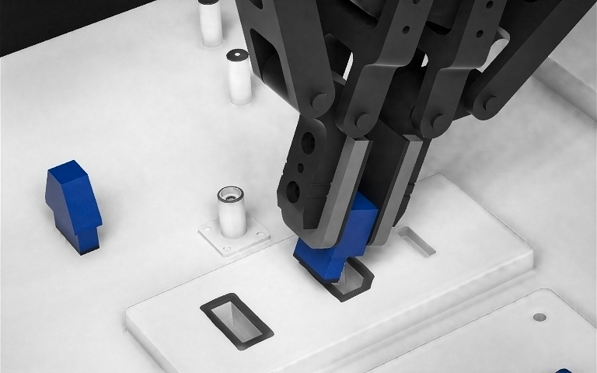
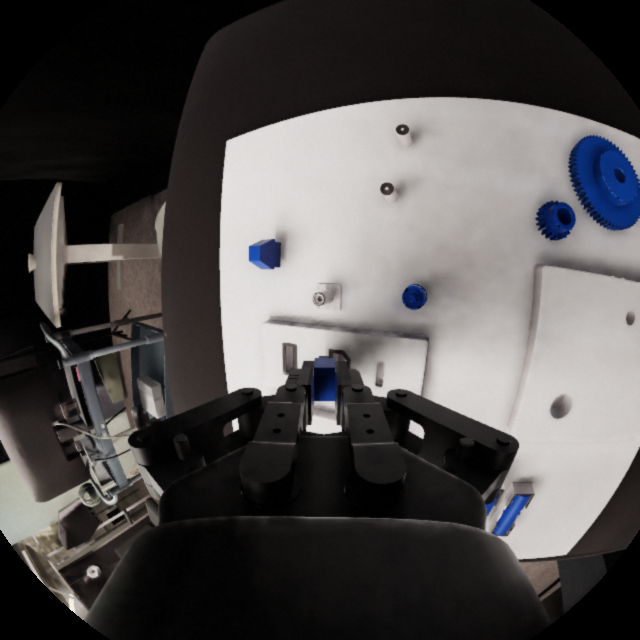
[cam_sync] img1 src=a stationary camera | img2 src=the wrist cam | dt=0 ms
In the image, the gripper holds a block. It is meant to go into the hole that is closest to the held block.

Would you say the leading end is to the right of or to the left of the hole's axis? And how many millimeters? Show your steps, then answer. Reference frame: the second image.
Leading end at (324, 368), hole at (338, 367)
Gap along the axis ≈ 5.2 mm
Pushed straight in, it lands at (328, 365)
Its miss has a component of 11.0 px to the left
Scale that way ≈ 1.43 px/mm
Offset = 11.0 / 1.43 = 7.7 mm
Final answer: left, 7.7 mm

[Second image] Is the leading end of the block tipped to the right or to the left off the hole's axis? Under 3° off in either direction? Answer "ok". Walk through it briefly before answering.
Leading end at (324, 368)
20 mm back along its center line: (324, 380)
If it were straight, that would be at (311, 379)
The difference has a component of 12.6 px to the right
At about 1.6 px/mm, that's 12.6 / 1.6 = 7.9 mm
Its tail end leans asin(7.9 / 20) = 23° that way, so its leading end points to the left
Final answer: left

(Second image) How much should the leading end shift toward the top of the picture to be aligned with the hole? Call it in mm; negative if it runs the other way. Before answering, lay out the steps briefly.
Leading end at (324, 368), hole at (338, 367)
Gap along the axis ≈ 5.2 mm
Pushed straight in, it lands at (328, 365)
Its miss has a component of 0.5 px toward the top of the picture
Scale that way ≈ 1.42 px/mm
Offset = 0.5 / 1.42 = 0.4 mm
Final answer: -0.4

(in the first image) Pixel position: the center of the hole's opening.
(340, 272)

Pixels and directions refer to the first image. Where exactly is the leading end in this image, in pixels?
(317, 268)

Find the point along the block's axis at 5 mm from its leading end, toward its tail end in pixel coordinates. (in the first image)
(322, 254)

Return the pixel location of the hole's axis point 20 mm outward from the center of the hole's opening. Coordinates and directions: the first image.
(337, 220)

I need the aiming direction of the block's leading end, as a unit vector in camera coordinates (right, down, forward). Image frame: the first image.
[-0.28, 0.87, 0.39]

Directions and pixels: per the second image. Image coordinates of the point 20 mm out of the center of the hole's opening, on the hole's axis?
(326, 378)

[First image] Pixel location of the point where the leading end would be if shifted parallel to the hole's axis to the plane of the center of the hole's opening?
(318, 282)

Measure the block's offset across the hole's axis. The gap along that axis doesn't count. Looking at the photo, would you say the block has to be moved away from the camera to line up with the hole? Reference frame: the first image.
Yes
